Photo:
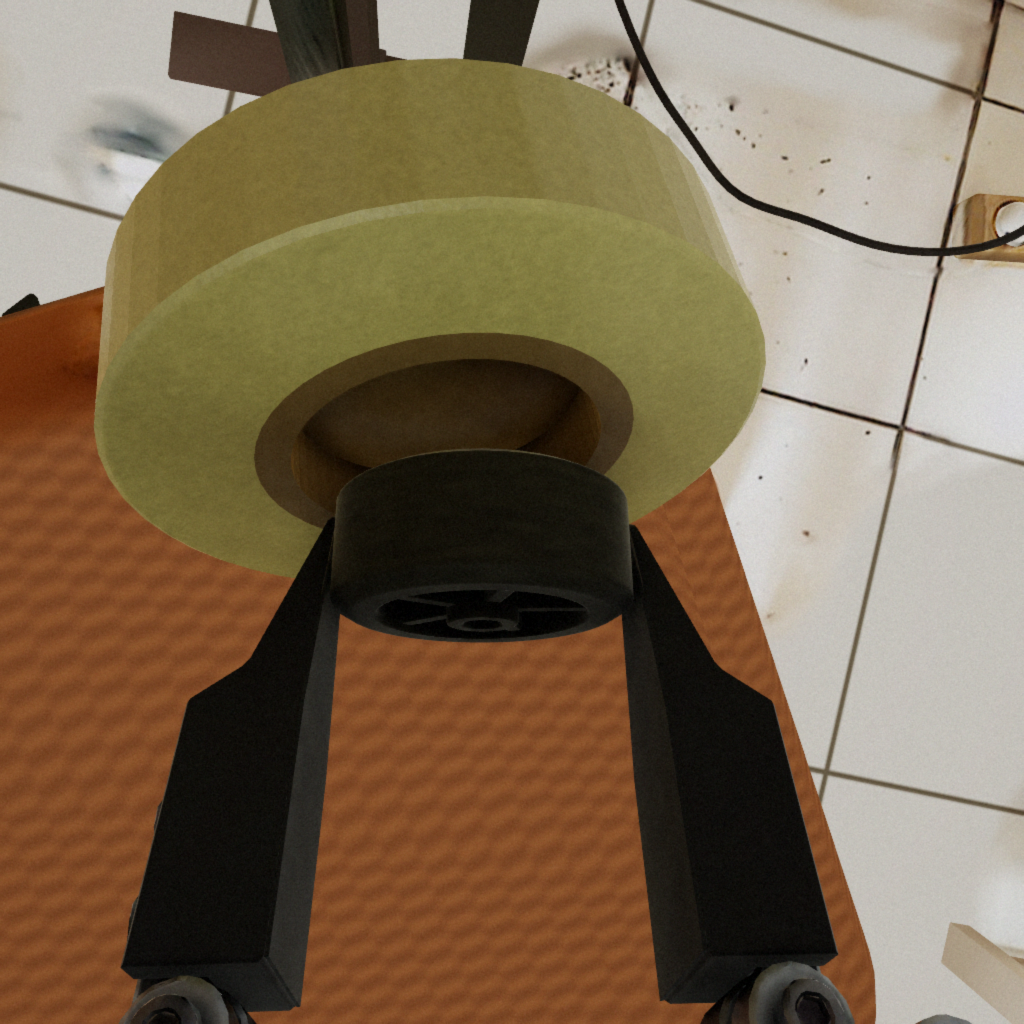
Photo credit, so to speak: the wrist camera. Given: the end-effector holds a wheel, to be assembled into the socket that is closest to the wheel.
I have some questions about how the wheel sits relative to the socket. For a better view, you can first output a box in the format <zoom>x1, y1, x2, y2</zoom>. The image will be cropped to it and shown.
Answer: <zoom>190, 240, 790, 840</zoom>
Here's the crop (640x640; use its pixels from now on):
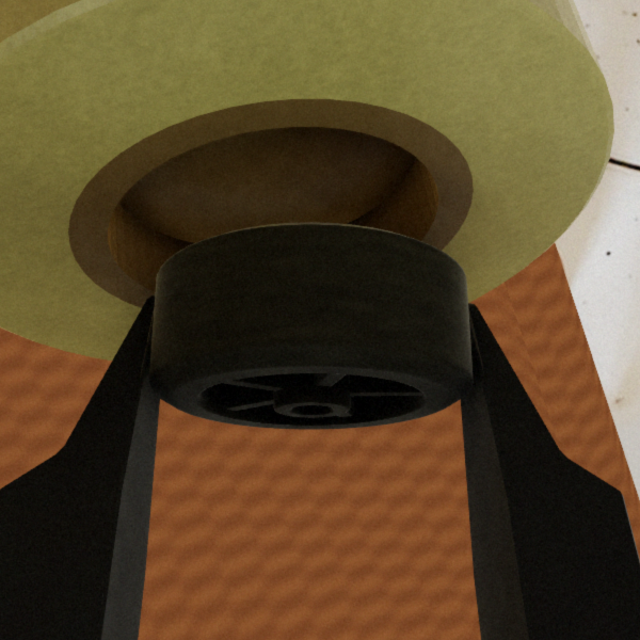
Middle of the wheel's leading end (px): (312, 271)
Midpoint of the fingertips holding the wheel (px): (310, 302)
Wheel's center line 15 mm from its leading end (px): (312, 379)
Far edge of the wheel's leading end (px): (320, 315)
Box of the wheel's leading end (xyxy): [170, 211, 453, 315]
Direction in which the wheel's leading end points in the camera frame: [-0.01, -0.94, 0.35]
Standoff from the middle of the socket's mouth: 7.1 mm
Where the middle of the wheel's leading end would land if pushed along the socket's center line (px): (304, 226)
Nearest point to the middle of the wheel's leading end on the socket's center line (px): (284, 276)
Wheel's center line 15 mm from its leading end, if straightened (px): (330, 373)

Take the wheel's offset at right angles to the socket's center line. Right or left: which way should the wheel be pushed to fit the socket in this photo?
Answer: It should be pushed to the left.

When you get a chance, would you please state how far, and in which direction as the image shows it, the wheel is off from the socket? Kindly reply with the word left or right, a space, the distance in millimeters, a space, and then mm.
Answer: right 3.8 mm

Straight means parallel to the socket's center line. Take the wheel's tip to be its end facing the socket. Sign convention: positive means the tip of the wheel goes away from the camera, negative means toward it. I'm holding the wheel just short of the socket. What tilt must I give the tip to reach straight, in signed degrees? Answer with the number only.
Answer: 7

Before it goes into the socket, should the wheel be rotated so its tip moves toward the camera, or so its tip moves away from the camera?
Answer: It should be rotated so its tip moves away from the camera.

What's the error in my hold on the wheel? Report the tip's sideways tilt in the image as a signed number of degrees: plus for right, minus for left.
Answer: 9°

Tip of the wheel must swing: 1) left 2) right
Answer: 1
